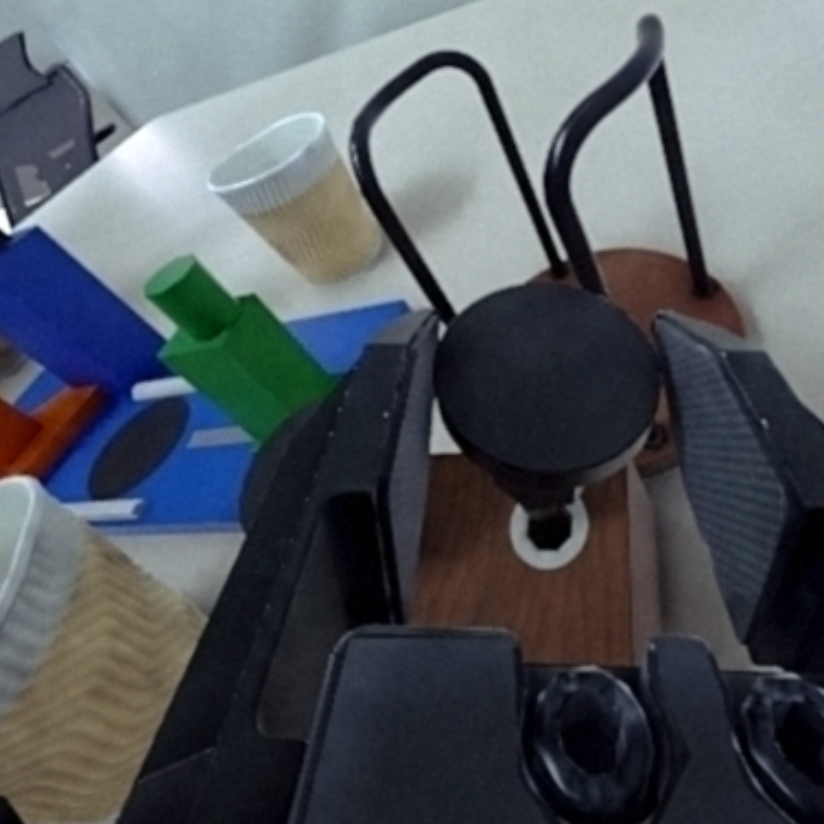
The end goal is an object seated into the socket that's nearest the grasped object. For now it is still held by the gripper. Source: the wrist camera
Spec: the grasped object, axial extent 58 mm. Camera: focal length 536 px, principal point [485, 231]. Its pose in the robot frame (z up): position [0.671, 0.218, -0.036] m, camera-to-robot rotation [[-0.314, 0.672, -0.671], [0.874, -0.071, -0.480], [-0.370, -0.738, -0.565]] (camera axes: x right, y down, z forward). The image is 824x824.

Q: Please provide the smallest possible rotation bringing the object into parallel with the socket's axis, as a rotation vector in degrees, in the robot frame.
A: [19, 4, 0]
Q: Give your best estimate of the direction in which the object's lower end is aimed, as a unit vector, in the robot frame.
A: [0.07, -0.33, -0.94]
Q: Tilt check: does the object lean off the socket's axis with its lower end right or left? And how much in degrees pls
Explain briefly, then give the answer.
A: Lower end at [537, 504]
50 mm back along its center line: [543, 387]
If it were straight, that would be at [457, 389]
The difference has a component of 83.1 px right
At about 5.04 px/mm, that's 83.1 / 5.04 = 16.5 mm
Its rear end leans asin(16.5 / 50) = 19° that way, so its lower end points left
Final answer: 19° left
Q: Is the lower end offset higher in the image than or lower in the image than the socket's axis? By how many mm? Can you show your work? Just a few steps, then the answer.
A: Lower end at [537, 504], socket at [548, 524]
Gap along the axis ≈ 6.8 mm
Pushed straight in, it lands at [546, 516]
Its miss has a component of 7.4 px up in the image
Scale that way ≈ 4.11 px/mm
Offset = 7.4 / 4.11 = 1.8 mm
Final answer: 1.8 mm higher
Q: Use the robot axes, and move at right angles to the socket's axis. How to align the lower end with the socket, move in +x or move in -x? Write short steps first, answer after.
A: Move right ≈ 0.3 mm, along [-0.34, 0.94, 0.00]
Move down in the image ≈ 1.8 mm, along [0.94, 0.34, 0.00]
x: 0.3 × -0.34 + 1.8 × 0.94 = 1.6 mm
Final answer: +x
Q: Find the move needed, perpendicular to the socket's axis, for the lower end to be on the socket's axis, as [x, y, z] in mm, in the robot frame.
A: [1.6, 0.9, 0.0]
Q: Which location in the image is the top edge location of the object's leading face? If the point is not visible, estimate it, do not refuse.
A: [536, 487]
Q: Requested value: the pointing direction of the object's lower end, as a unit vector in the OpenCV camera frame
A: [0.04, 0.77, 0.64]
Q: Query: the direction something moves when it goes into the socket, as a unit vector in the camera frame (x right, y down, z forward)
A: [0.37, 0.74, 0.56]
